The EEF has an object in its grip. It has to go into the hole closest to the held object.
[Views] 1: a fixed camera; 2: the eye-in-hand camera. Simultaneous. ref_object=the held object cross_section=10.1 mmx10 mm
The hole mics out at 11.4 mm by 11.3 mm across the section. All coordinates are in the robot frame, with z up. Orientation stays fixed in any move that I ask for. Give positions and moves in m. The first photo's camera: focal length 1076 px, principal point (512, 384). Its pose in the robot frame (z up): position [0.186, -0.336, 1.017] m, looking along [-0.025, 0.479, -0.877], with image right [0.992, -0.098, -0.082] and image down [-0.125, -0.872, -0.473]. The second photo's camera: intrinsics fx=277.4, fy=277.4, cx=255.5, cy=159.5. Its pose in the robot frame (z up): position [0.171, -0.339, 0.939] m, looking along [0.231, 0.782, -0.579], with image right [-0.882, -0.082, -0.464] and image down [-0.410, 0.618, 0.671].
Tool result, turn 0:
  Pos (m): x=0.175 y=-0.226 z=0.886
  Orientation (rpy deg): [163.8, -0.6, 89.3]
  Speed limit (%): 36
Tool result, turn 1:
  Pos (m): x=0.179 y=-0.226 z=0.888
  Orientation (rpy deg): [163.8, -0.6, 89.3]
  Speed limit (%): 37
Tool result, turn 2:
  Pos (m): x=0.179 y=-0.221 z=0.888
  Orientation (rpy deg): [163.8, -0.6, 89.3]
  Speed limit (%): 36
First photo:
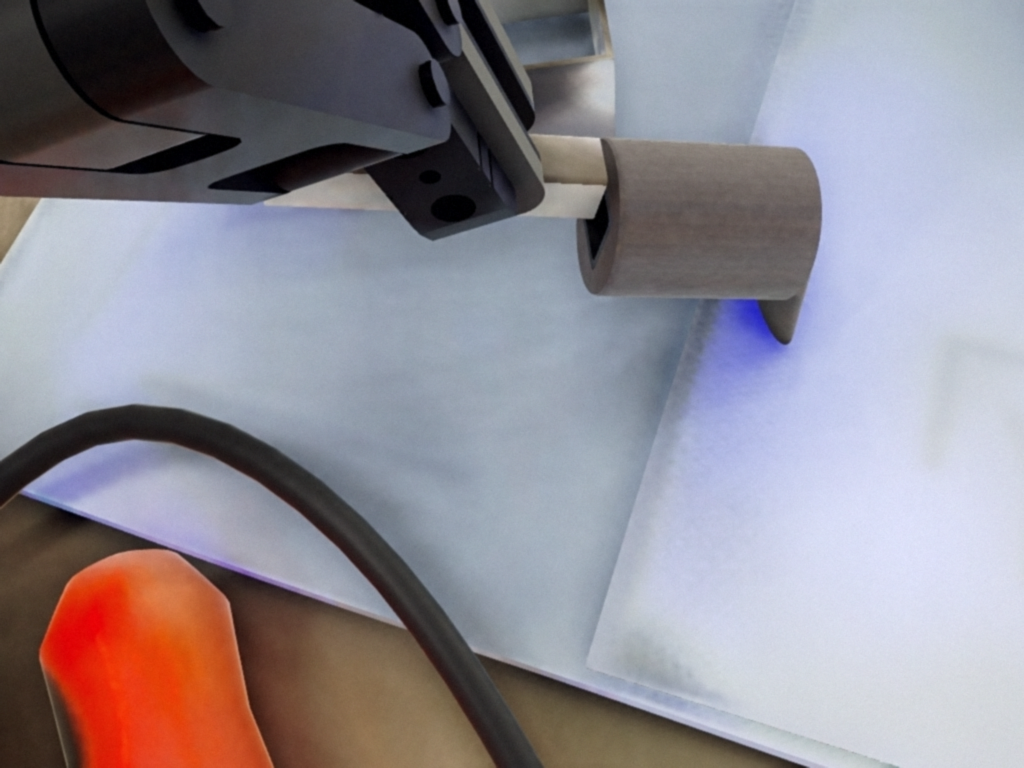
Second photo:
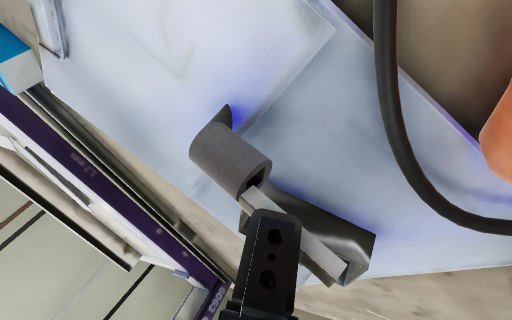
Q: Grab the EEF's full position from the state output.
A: x=0.179 y=-0.221 z=0.888
